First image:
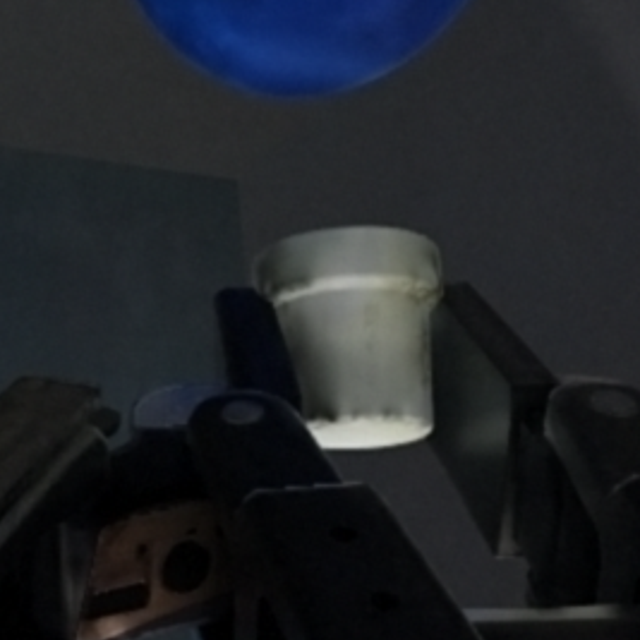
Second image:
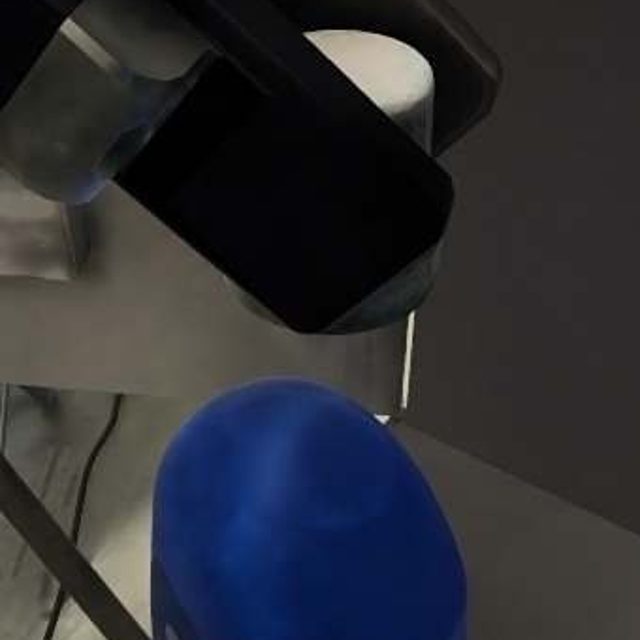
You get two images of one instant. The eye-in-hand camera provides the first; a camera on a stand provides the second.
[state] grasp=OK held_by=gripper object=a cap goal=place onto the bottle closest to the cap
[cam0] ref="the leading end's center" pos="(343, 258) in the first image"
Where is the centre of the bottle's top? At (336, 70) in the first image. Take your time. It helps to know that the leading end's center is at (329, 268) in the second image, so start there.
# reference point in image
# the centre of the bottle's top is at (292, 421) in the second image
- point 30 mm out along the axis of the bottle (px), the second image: (290, 236)
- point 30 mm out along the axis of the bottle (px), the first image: (361, 264)

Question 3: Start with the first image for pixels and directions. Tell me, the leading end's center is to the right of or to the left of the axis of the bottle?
left

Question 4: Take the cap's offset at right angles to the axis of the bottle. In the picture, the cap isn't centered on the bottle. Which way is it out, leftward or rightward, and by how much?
Leftward, 2.3 mm
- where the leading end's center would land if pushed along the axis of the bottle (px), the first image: (322, 89)
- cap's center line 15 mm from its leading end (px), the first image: (352, 363)

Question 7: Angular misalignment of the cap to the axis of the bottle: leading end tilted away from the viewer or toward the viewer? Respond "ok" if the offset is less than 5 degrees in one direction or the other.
ok
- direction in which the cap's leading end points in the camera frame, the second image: [0.02, 0.67, 0.74]
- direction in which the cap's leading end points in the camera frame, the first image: [0.00, -0.94, 0.33]

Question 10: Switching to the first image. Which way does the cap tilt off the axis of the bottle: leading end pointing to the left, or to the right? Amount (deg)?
2 degrees right

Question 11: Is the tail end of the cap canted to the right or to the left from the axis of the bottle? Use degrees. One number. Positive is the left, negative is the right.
2

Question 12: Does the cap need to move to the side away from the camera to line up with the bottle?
No
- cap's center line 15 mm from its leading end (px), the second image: (334, 156)
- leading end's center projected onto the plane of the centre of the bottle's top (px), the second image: (326, 433)
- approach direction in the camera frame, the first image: [-0.04, -0.93, 0.36]
